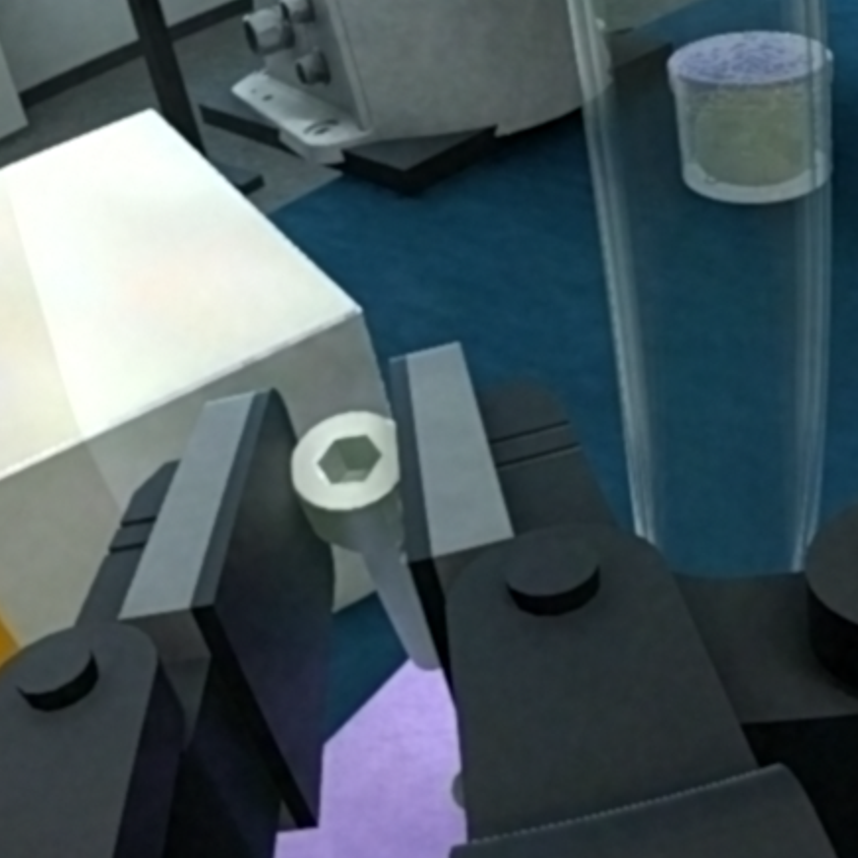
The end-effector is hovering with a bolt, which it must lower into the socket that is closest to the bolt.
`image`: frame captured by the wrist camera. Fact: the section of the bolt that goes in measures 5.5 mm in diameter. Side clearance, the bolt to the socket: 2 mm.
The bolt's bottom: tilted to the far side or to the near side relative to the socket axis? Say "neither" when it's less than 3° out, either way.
Far side
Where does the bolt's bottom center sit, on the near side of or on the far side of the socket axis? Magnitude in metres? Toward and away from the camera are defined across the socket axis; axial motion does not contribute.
Far side, 0.0020 m
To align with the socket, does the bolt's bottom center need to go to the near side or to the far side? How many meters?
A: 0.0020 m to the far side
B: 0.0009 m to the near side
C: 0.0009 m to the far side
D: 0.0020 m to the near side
D
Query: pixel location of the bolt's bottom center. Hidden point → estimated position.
(431, 652)
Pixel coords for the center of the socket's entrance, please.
(482, 786)
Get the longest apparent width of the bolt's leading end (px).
44 px
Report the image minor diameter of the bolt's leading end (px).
38 px
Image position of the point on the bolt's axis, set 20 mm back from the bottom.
(398, 575)
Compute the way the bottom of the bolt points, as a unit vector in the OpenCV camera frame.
[0.16, 0.73, 0.66]
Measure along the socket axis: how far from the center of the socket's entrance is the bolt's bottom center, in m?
0.0323 m
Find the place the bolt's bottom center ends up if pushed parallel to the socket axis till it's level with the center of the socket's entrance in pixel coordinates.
(476, 776)
